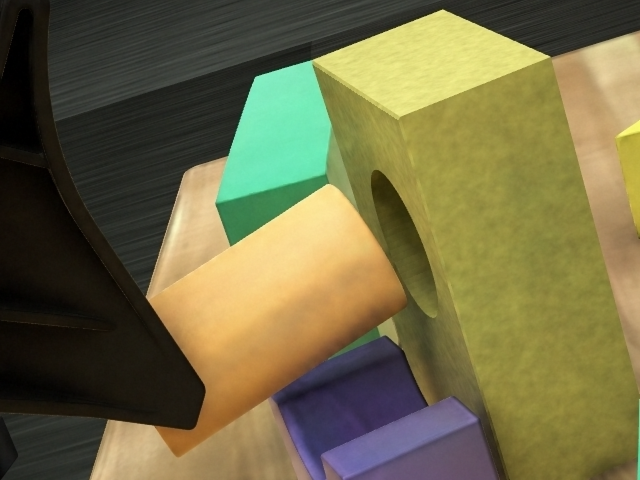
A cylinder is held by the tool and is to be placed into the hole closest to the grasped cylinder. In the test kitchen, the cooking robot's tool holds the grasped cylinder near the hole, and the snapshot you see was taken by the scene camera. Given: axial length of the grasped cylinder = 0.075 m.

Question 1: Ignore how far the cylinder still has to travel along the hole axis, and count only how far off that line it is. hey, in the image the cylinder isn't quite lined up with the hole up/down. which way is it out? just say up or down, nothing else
up

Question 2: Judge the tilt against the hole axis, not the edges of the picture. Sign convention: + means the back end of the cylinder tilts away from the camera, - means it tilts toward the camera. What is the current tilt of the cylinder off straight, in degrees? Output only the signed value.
+4

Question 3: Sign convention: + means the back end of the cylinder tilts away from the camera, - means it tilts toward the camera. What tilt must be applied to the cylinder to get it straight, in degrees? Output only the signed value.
-4

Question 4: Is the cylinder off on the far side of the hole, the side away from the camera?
Yes

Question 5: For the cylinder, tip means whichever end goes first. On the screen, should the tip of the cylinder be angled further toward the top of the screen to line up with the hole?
No

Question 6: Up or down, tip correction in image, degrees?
Down 10°
